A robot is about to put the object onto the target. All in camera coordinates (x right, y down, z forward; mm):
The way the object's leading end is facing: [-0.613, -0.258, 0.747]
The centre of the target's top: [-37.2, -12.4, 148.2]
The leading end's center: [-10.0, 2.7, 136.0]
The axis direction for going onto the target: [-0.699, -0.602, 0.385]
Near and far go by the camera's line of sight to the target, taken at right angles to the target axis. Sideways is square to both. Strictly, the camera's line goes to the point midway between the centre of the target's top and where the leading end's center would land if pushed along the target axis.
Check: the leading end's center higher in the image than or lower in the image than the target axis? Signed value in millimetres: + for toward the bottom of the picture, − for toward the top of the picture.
-6.3

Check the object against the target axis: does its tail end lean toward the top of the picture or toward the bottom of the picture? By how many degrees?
9 deg up

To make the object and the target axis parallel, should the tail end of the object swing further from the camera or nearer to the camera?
Further
